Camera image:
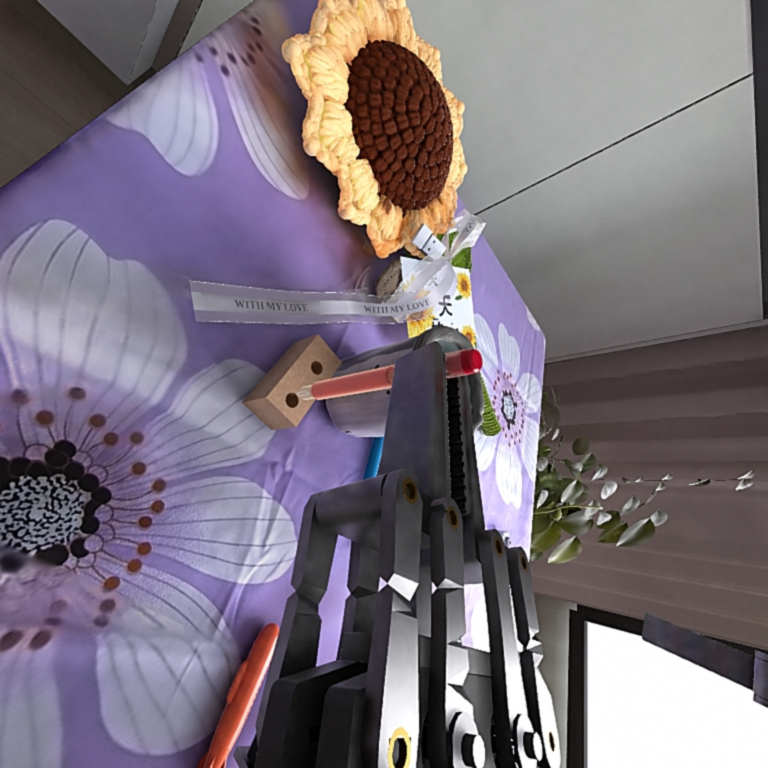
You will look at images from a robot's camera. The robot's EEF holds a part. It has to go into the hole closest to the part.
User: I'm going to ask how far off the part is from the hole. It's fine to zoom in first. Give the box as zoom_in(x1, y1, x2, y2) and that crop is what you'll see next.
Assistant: zoom_in(240, 340, 340, 440)
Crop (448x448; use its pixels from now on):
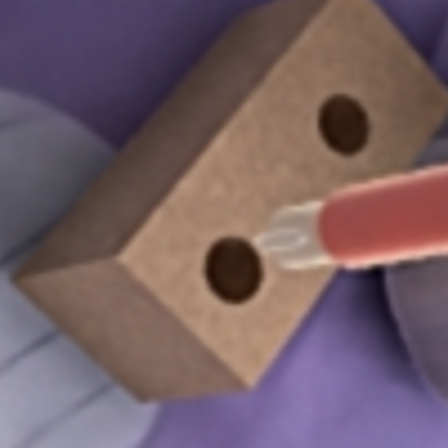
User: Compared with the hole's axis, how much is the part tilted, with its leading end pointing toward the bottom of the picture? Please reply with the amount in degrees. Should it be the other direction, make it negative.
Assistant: -1
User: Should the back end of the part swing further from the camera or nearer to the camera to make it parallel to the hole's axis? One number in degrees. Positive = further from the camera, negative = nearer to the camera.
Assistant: 0
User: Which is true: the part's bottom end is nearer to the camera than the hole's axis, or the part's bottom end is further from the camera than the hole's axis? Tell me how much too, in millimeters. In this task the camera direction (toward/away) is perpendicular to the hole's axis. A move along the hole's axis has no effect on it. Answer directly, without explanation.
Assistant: 1.7 mm further
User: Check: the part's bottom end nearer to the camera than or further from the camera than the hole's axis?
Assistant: further
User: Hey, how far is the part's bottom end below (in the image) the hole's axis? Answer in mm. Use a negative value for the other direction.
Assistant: -2.8
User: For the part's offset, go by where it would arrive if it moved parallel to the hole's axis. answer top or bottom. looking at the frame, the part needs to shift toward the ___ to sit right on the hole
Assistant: bottom
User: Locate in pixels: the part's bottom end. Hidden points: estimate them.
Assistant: x=258, y=244
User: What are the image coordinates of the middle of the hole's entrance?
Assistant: x=234, y=270
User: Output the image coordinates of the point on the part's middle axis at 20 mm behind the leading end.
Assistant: x=347, y=227
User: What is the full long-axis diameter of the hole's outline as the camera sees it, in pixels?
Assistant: 69
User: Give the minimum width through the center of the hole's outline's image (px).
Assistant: 59
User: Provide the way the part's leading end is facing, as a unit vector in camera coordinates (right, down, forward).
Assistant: [-0.73, 0.13, 0.67]
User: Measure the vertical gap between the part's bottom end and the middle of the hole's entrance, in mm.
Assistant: 4.5
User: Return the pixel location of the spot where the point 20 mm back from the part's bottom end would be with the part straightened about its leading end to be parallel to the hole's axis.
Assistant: x=346, y=225
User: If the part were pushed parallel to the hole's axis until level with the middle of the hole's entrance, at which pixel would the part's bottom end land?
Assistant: x=240, y=248
